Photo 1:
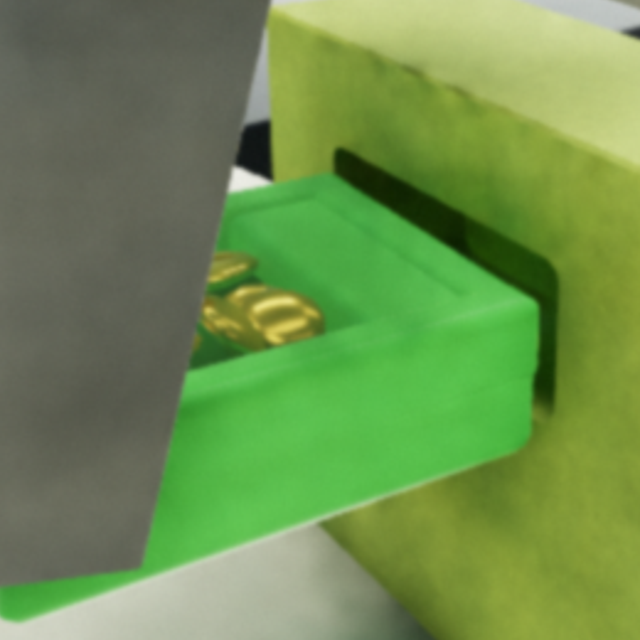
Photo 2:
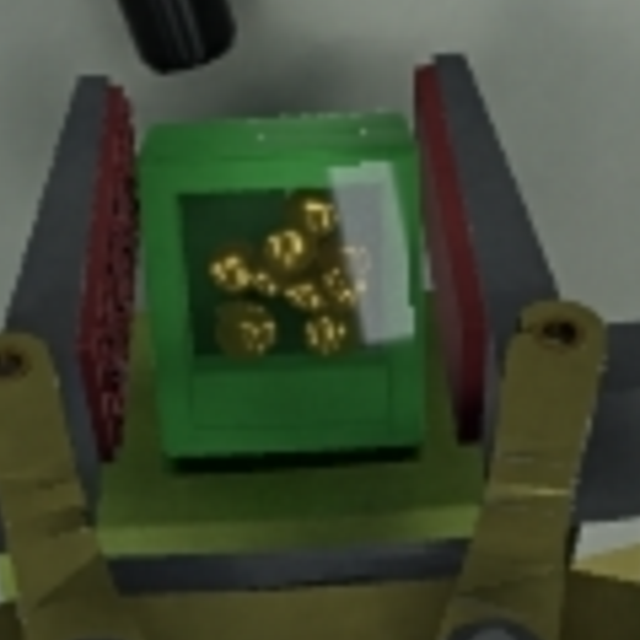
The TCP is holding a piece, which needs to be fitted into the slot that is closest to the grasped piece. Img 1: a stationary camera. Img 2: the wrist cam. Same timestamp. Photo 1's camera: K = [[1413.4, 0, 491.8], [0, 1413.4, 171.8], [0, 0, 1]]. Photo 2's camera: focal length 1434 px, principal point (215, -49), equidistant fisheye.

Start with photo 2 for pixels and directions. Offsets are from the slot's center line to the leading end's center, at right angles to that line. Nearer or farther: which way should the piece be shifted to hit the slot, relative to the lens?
Nearer
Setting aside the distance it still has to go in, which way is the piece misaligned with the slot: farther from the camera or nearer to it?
Farther
